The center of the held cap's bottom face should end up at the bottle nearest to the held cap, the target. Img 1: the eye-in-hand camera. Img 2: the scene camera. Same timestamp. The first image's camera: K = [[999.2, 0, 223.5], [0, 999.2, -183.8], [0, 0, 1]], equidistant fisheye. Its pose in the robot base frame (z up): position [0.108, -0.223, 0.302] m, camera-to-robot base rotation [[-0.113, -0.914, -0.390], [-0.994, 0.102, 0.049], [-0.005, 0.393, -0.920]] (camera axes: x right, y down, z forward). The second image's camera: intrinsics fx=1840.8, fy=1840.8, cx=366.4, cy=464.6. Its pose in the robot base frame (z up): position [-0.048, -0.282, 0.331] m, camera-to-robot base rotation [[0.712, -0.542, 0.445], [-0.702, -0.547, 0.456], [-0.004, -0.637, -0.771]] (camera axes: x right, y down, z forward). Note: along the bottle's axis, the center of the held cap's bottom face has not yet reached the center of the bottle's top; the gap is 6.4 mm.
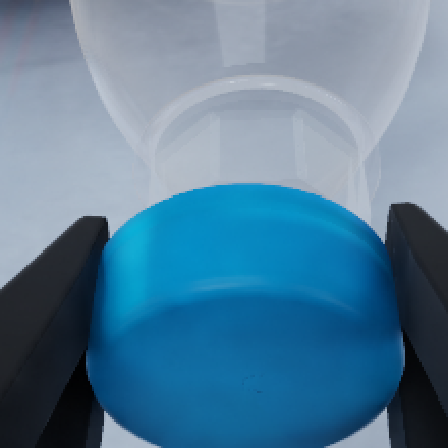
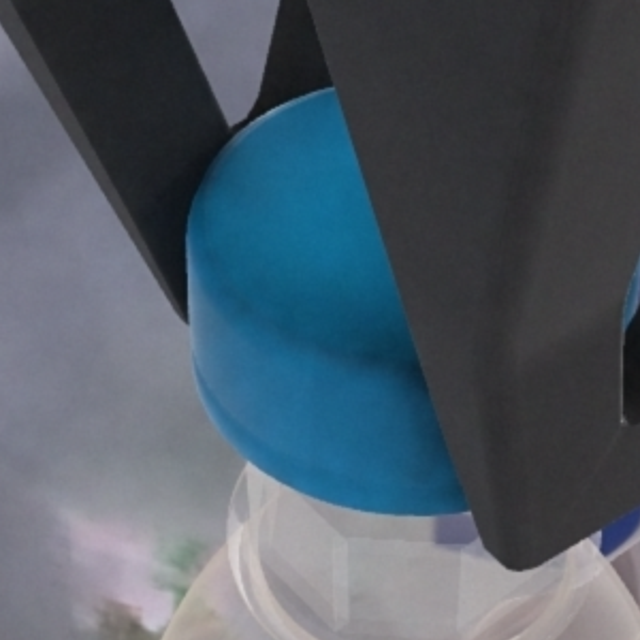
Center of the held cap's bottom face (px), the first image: (244, 287)
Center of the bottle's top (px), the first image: (259, 248)
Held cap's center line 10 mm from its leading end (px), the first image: (245, 356)
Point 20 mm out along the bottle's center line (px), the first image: (263, 388)
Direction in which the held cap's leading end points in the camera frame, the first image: [0.00, -0.36, 0.93]
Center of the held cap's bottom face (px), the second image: (407, 353)
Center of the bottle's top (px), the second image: (415, 426)
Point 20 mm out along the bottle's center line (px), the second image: (420, 238)
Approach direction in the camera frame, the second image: [0.00, 0.64, 0.77]
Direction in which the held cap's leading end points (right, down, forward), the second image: [-0.02, 0.65, 0.76]
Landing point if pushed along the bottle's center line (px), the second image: (406, 409)
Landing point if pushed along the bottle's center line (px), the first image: (243, 245)
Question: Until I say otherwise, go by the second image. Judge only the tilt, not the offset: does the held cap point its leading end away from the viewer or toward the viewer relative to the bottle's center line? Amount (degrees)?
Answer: 1.3 degrees toward
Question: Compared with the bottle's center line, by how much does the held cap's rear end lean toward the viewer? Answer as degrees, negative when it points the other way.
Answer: -1.3
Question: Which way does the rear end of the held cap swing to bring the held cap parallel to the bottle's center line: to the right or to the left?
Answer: Left
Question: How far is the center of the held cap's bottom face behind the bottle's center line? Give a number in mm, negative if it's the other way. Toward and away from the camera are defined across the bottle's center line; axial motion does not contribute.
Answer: 1.7
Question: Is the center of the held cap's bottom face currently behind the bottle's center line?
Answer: Yes
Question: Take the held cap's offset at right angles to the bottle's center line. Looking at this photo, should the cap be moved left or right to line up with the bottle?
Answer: It should be moved right.
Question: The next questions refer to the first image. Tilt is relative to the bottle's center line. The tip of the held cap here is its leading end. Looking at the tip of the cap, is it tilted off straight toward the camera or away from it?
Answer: Away
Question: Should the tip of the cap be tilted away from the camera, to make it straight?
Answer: No
